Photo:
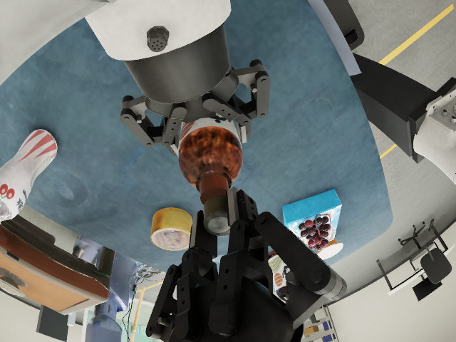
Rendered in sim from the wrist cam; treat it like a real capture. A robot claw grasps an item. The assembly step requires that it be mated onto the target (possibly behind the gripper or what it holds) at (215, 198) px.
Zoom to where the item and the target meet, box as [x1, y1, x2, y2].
[160, 150, 260, 250]
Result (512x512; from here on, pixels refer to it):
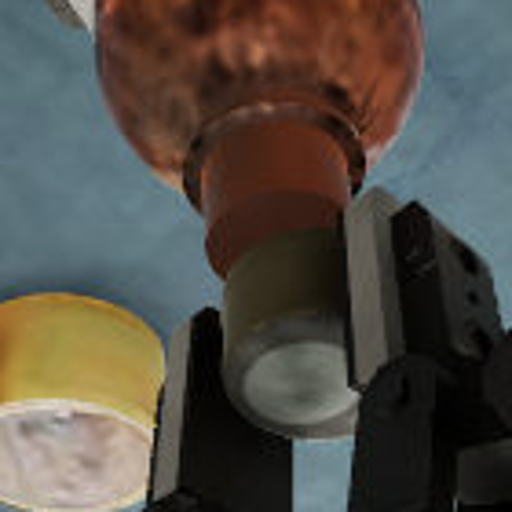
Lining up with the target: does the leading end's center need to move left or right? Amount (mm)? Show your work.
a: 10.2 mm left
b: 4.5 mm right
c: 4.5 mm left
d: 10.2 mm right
Leading end at (318, 300), target at (282, 245)
Gap along the axis ≈ 8.2 mm
Pushed straight on, it lands at (312, 262)
Its miss has a component of 27.6 px right
Scale that way ≈ 6.13 px/mm
Offset = 27.6 / 6.13 = 4.5 mm
So: c
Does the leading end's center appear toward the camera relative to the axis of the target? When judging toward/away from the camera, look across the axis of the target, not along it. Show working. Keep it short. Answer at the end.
Leading end at (318, 300), target at (282, 245)
Gap along the axis ≈ 8.2 mm
Pushed straight on, it lands at (312, 262)
Its miss has a component of 20.9 px away from the camera
Scale that way ≈ 4.16 px/mm
Offset = 20.9 / 4.16 = 5.0 mm
So: No
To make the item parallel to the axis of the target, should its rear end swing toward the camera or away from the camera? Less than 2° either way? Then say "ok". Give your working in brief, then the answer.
If it were straight, the item would be seen about 50° from end-on
It's seen about 44° from end-on
Its rear end leans 50 - 44 = 6° toward the camera, so its leading end points away from the camera
So: Away
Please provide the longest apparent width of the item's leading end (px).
192 px
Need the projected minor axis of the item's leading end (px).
137 px
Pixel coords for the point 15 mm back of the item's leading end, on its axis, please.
(320, 369)
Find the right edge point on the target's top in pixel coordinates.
(359, 235)
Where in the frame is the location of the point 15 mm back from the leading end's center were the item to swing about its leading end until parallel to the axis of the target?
(329, 374)
